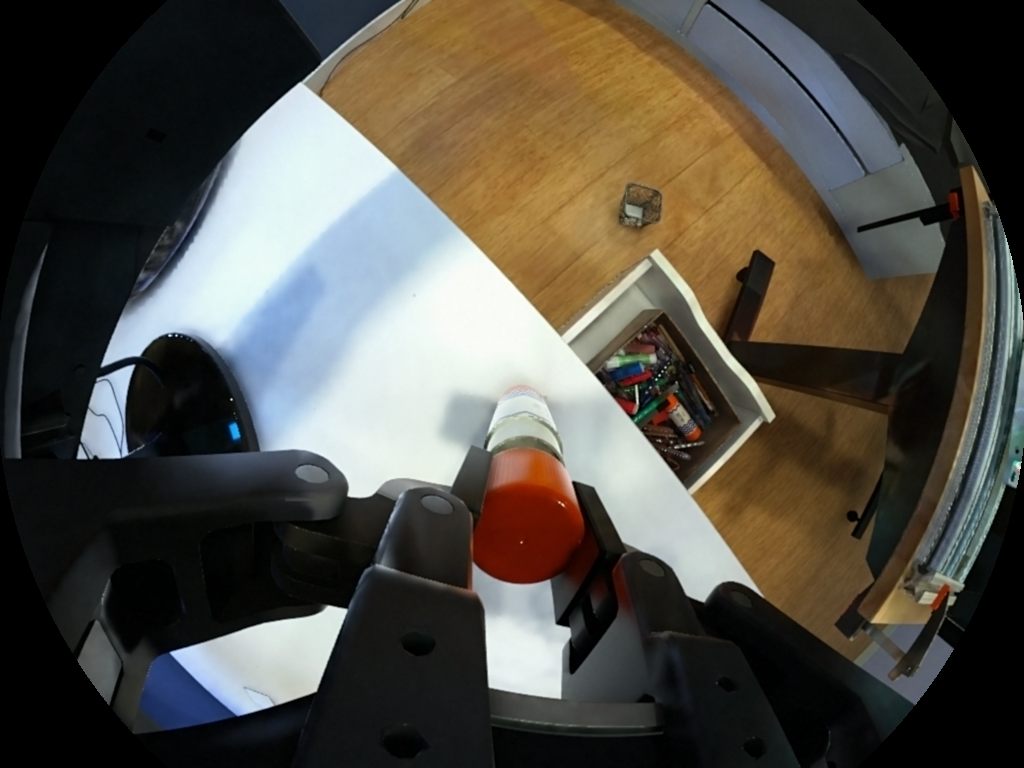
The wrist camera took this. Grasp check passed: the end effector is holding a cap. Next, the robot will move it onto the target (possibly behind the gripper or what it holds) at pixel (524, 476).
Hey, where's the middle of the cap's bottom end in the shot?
(523, 493)

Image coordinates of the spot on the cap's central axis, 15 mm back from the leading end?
(523, 519)

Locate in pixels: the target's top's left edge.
(481, 476)

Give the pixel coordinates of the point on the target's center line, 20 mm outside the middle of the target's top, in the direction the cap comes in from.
(525, 508)

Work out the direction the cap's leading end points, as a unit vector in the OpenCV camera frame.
[0.02, -0.13, 0.99]

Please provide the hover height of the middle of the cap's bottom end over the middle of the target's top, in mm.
2.1

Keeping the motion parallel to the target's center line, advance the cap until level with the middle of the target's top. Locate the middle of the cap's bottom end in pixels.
(523, 490)

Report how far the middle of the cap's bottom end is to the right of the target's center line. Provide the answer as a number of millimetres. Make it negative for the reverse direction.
-0.4

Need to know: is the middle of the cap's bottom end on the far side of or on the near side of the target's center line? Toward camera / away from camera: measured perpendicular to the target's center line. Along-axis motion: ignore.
Far side

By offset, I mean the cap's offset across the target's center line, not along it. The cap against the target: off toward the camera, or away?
away
